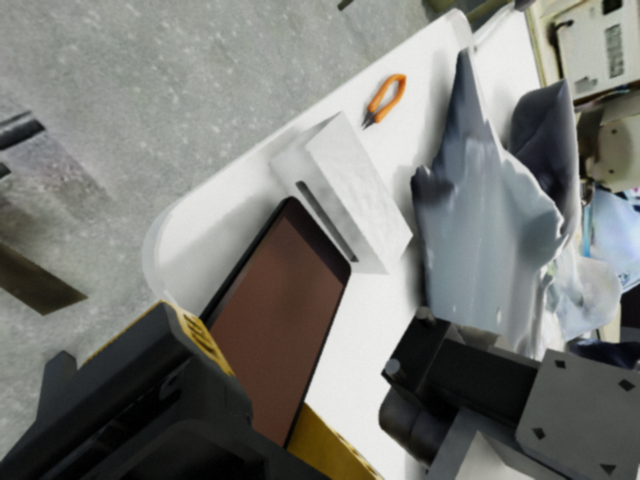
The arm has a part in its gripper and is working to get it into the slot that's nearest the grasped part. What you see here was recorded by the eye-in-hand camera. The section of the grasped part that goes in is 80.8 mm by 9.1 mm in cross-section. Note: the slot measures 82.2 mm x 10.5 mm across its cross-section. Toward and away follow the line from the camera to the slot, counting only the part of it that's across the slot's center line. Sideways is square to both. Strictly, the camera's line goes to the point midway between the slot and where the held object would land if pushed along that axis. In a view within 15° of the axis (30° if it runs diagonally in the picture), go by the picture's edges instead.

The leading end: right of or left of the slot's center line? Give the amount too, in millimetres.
0.0 mm
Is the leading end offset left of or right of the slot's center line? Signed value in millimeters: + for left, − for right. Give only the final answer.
0.0
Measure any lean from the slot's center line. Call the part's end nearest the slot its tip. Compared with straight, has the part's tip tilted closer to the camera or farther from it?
Farther from the camera.
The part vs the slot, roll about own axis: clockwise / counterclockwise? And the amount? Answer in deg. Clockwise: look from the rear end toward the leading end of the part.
0.1 deg counterclockwise
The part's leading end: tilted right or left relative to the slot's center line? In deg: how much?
8.8 deg left
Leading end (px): (322, 233)
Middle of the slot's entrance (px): (329, 224)
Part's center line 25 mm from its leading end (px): (309, 258)
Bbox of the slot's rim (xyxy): [294, 180, 360, 262]
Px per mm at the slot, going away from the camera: 0.7
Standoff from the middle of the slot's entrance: 10.3 mm
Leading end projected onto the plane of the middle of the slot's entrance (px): (329, 224)
